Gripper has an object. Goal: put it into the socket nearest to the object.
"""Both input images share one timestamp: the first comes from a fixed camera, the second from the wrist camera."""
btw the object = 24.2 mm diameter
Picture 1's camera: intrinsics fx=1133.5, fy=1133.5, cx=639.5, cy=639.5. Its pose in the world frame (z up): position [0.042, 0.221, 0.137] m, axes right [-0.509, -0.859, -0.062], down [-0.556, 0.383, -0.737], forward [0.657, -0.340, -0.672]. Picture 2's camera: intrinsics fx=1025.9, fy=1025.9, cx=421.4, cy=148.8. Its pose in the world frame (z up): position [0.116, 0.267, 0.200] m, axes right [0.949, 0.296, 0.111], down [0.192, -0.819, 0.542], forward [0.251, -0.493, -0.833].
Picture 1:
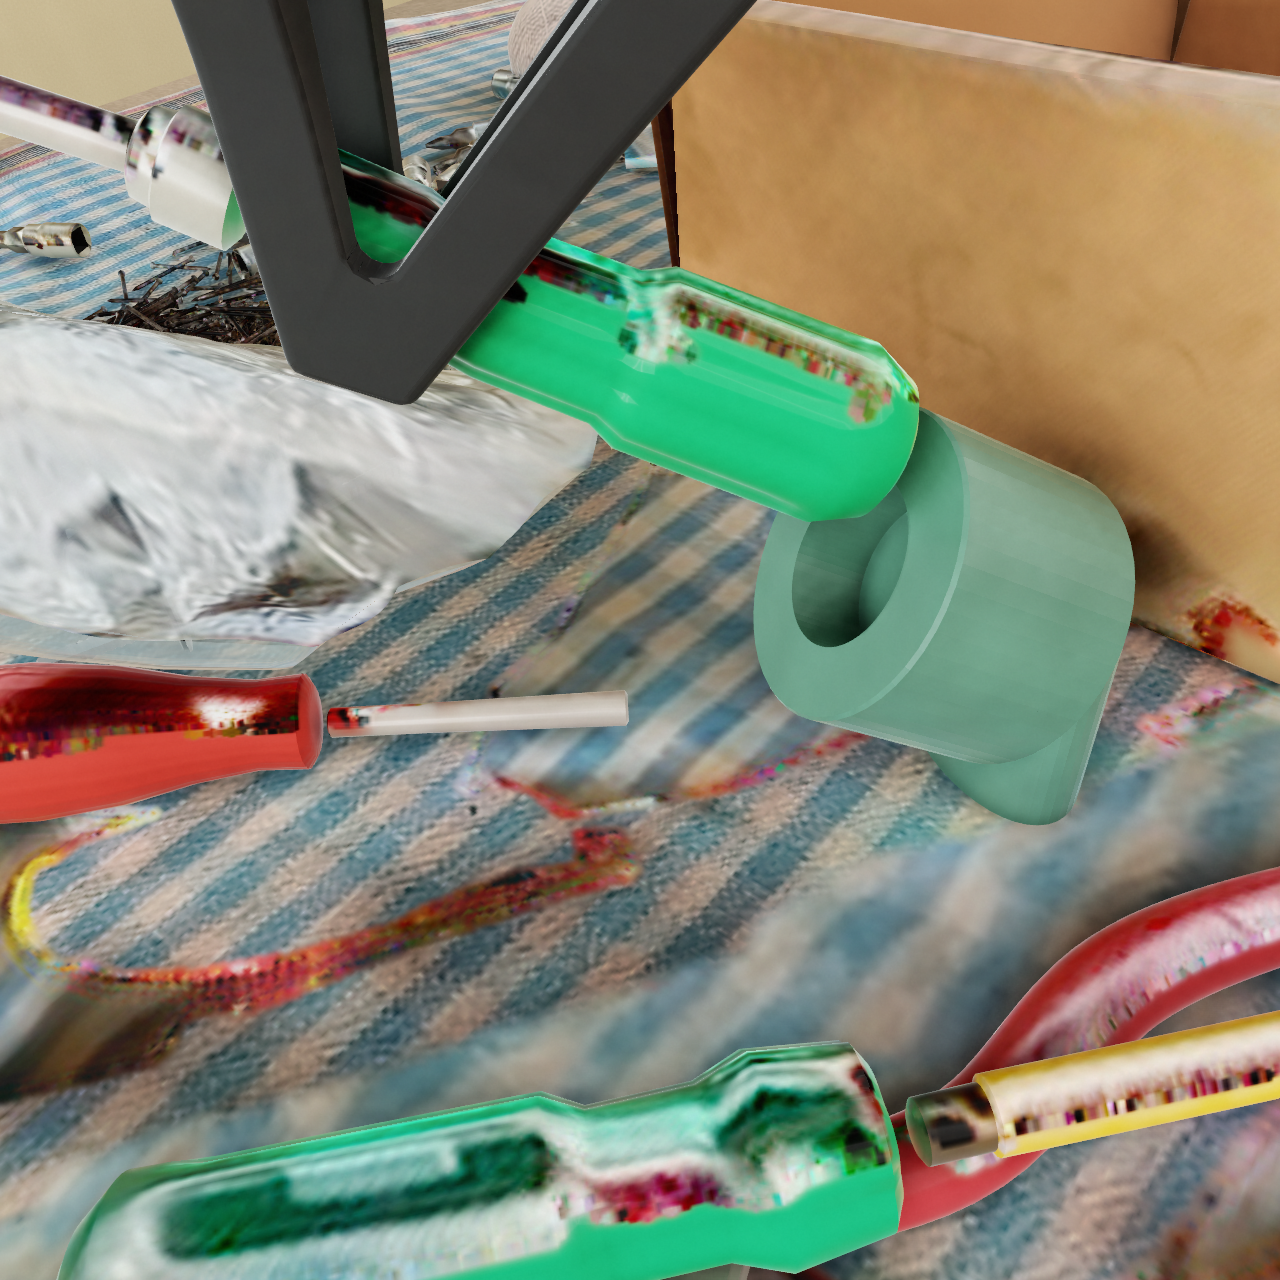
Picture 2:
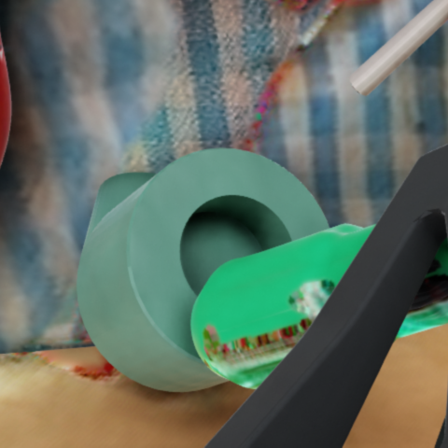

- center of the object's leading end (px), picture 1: [889, 450]
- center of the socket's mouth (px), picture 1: [846, 560]
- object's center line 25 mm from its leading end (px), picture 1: [714, 386]
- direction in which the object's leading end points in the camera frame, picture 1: [0.93, 0.28, 0.24]
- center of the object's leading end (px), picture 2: [228, 331]
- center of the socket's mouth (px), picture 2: [239, 255]
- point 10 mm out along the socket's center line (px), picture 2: [262, 243]
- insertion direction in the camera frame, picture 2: [-0.57, 0.31, 0.76]
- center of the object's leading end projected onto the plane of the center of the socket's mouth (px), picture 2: [220, 334]
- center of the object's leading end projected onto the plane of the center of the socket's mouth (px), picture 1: [911, 459]
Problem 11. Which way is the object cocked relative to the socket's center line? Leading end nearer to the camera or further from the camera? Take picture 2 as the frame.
nearer
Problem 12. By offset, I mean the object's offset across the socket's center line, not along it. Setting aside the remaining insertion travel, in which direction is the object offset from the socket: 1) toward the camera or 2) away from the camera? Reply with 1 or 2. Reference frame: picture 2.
1
